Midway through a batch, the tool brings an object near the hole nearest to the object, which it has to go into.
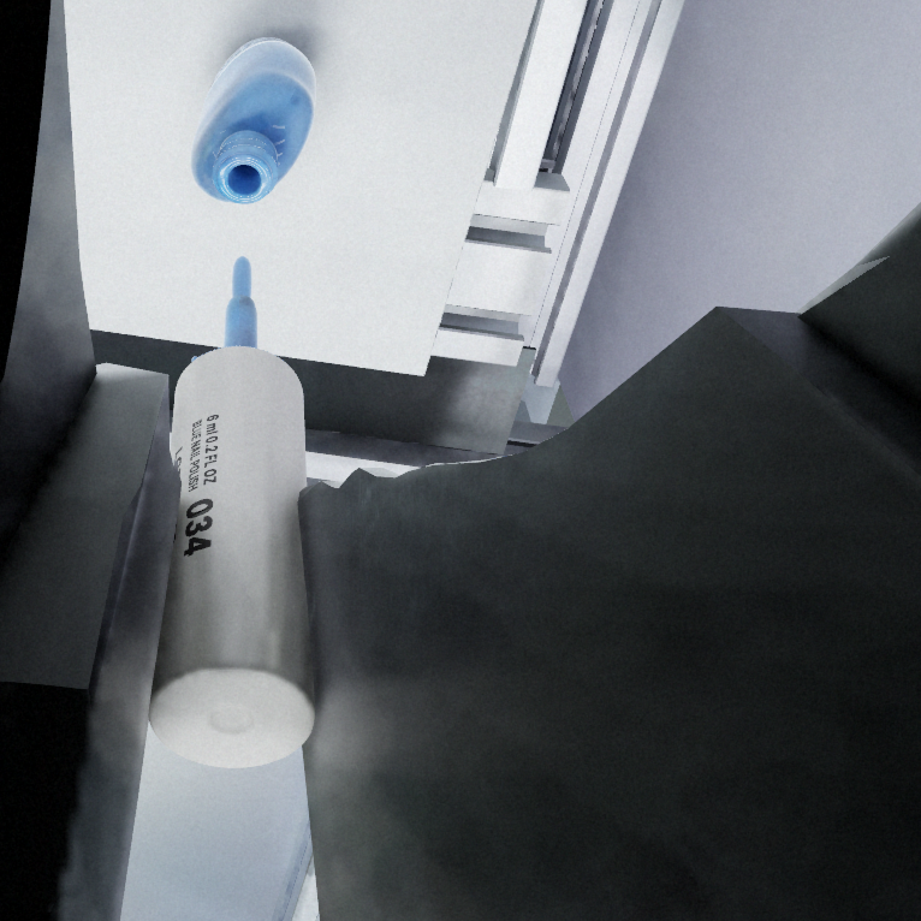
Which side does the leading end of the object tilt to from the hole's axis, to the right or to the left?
left

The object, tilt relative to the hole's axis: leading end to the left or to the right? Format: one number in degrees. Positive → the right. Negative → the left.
-4
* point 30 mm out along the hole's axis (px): (230, 260)
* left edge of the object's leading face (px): (233, 258)
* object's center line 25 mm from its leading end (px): (240, 353)
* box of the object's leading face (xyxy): [233, 252, 250, 266]
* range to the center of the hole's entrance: 17.5 cm
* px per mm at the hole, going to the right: 5.2
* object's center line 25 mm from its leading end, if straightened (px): (228, 351)
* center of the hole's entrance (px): (244, 180)
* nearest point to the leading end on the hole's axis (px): (230, 259)
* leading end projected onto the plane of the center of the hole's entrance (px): (253, 180)
